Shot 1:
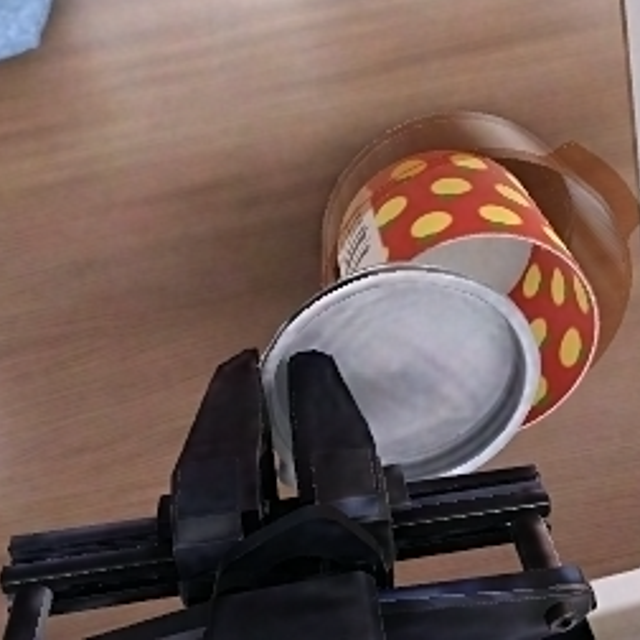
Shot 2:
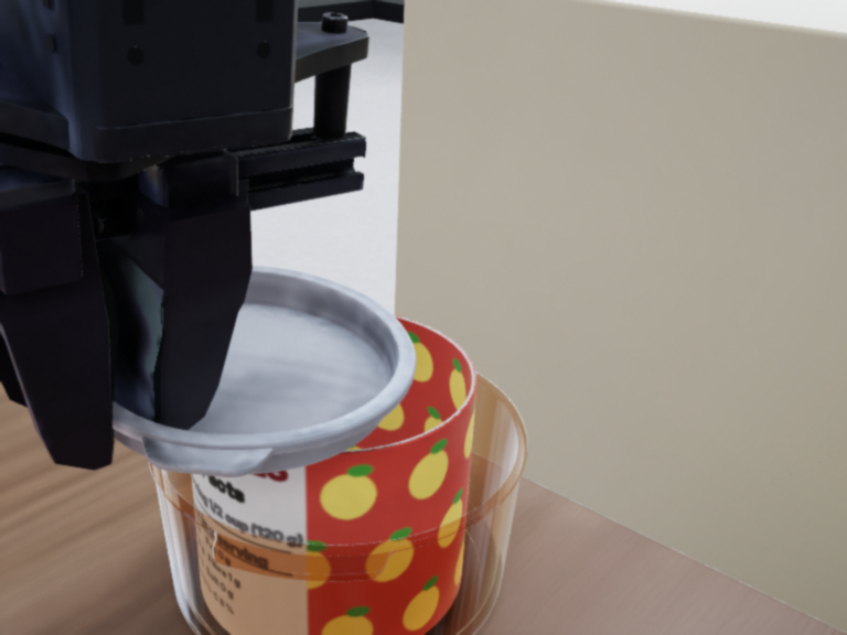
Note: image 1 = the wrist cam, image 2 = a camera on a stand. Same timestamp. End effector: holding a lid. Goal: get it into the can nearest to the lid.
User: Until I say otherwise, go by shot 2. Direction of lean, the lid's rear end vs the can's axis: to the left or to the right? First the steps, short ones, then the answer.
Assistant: Leading end at (242, 380)
10 mm back along its center line: (243, 336)
If it were straight, that would be at (239, 335)
The difference has a component of 3.5 px to the right
At about 5.31 px/mm, that's 3.5 / 5.31 = 0.7 mm
Its rear end leans asin(0.7 / 10) = 4° that way, so its leading end points to the left
Answer: right
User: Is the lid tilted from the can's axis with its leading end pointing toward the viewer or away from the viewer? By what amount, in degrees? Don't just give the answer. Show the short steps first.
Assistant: If it were straight, the lid would be seen about 60° from end-on
It's seen about 56° from end-on
Its rear end leans 60 - 56 = 4° toward the viewer, so its leading end points away from the viewer
Answer: away, 4 degrees
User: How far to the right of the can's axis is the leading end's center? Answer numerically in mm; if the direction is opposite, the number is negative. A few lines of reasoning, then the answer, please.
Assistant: Leading end at (242, 380), can at (332, 370)
Gap along the axis ≈ 5.2 mm
Pushed straight in, it lands at (243, 402)
Its miss has a component of 89.9 px to the left
Scale that way ≈ 4.89 px/mm
Offset = 89.9 / 4.89 = 18.4 mm
Answer: -18.4
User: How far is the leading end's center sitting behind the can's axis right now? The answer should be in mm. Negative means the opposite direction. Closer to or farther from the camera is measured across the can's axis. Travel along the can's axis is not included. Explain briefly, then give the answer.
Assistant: Shot 2: leading end at (242, 380), can at (332, 370)
Shot 1: leading end at (394, 364), can at (478, 343)
Let g be the gap along the axis, d the offset away from shot 2's camera, and s the offset to the right in shot 2
s ≈ -18.4 mm
In shot 2 it looks -1.8 mm out along the axis: 0.87 g + 0.5 d + 0.03 s = -1.8
In shot 1 it looks -2.7 mm out along the axis: 0.6 g - 0.49 d + 0.63 s = -2.7
Solving: g = 5.3 mm, d = -11.7 mm
Answer: -11.7
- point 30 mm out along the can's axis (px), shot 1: (511, 424)
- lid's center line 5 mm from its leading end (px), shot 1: (398, 378)
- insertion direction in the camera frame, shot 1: [-0.12, -0.39, 0.91]
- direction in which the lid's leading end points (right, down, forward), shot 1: [-0.15, -0.46, 0.87]
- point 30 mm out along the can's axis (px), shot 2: (332, 239)
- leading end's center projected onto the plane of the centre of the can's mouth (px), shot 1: (391, 352)
